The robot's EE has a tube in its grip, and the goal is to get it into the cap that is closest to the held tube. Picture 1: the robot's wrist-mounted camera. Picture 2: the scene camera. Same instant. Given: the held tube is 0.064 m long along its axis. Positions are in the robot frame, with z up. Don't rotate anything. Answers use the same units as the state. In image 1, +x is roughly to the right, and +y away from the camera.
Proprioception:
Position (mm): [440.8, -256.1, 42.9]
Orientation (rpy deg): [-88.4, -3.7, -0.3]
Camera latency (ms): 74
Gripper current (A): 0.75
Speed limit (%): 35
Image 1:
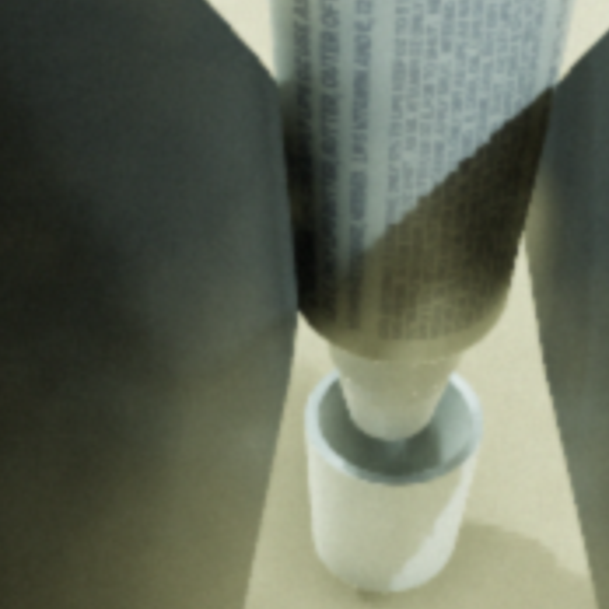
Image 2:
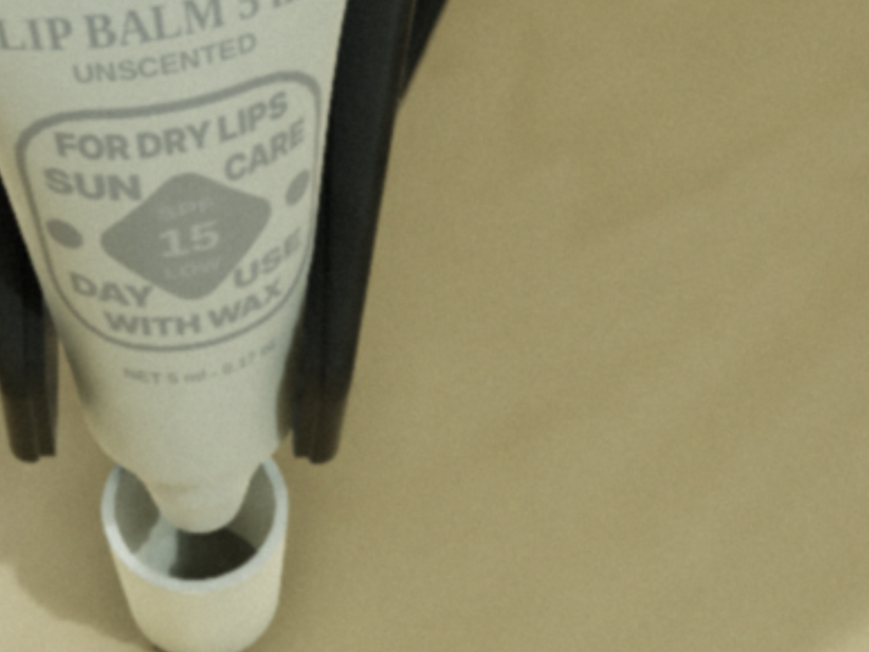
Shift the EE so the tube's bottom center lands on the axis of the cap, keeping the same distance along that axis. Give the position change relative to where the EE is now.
[0.5, 0.2, 0.0]
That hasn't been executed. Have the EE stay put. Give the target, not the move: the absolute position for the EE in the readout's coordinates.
[440.8, -256.1, 42.9]
